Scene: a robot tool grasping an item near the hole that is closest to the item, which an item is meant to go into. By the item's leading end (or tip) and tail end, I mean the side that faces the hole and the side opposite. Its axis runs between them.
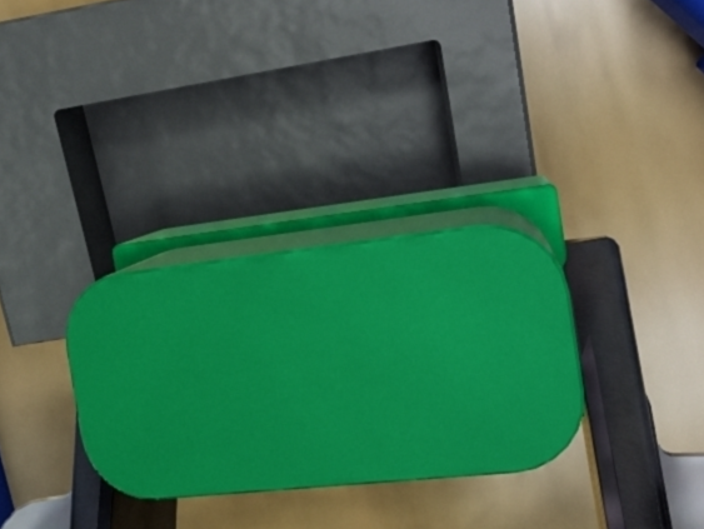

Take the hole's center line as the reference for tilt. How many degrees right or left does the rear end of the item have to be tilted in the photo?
9° right.
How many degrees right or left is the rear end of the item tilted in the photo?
9° left.
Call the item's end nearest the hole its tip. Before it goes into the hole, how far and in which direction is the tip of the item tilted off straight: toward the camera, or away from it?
6° away from the camera
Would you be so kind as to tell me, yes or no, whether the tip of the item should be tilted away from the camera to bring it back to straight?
No
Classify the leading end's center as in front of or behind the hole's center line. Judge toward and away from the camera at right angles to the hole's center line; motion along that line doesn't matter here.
Behind
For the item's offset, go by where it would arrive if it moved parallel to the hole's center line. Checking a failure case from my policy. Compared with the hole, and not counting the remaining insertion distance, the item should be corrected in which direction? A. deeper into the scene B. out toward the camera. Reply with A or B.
B
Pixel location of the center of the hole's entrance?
[261, 172]
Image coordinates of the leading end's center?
[358, 299]
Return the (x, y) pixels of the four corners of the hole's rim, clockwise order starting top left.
[52, 110], [439, 38], [470, 234], [98, 294]
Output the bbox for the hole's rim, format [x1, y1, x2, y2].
[52, 38, 470, 294]
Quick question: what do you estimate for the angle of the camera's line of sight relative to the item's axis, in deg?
14
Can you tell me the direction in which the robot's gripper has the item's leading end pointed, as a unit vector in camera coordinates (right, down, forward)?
[0.20, -0.07, 0.98]
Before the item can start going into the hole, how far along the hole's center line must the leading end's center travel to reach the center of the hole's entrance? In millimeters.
Hard to tell from nearly end-on: roughly 1 to 16 mm. A look from the side would settle it.
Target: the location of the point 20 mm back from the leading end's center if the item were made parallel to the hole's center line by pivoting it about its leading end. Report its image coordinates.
[355, 350]
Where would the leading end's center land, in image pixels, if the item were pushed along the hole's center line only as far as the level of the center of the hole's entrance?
[358, 282]
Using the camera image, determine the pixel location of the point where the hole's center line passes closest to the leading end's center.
[254, 183]
